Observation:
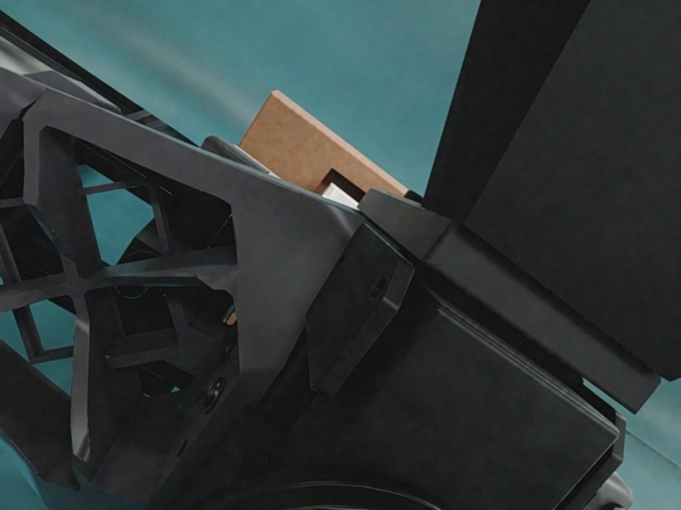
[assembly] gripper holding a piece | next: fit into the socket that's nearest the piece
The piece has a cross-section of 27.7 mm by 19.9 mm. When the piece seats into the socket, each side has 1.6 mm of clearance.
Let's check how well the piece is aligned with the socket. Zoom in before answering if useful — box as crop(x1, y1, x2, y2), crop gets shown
crop(230, 140, 390, 300)
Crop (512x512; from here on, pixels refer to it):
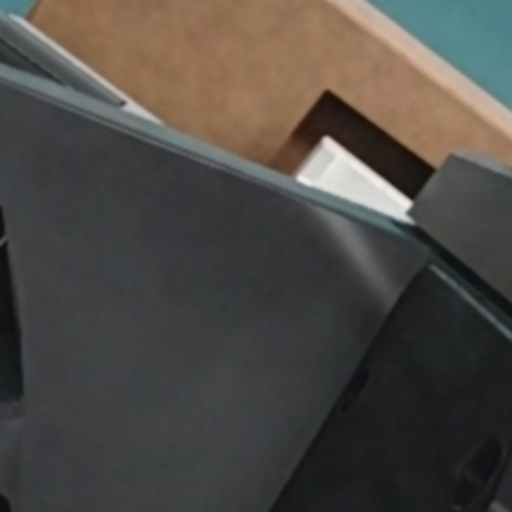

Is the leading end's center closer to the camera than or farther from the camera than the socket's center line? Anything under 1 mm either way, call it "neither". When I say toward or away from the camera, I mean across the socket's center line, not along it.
farther
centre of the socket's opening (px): (324, 221)
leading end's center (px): (317, 255)
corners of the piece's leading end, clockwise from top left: (321, 132), (438, 222), (313, 369), (199, 287)
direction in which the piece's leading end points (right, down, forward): [0.03, -0.40, 0.92]
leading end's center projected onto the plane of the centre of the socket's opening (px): (320, 240)
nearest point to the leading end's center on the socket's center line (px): (321, 235)
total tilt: 1 degree
